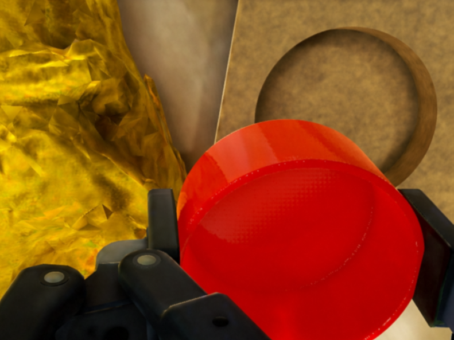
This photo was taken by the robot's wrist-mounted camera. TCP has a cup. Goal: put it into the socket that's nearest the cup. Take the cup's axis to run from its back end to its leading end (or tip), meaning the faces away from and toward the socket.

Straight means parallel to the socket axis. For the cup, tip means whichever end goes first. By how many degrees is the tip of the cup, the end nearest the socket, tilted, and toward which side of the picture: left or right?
4° to the left
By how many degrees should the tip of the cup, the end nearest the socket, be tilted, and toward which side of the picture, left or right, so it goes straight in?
4° to the right
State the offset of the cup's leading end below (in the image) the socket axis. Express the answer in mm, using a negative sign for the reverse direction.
23.8
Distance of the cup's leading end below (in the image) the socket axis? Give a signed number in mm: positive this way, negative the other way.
23.8
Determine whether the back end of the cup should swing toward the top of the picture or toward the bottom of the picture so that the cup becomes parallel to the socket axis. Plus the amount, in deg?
13 degrees up
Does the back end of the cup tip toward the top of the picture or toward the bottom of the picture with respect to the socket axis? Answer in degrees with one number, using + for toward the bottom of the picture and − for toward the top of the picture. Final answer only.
13
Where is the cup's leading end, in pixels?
(276,212)
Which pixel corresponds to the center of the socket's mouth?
(344,119)
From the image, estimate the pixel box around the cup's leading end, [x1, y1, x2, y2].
[177, 118, 377, 292]
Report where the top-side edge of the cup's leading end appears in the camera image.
(286,117)
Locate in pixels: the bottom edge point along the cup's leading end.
(267,293)
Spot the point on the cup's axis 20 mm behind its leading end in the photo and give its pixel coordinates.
(288,247)
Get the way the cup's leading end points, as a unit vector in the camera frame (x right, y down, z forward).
[0.01, -0.48, 0.88]
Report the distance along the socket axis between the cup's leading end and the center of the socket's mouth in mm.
Unclear when looking along the axis: roughly 29 to 52 mm. A look from the side would help.
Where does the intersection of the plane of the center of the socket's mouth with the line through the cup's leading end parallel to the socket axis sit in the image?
(266,184)
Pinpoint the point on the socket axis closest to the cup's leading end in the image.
(372,134)
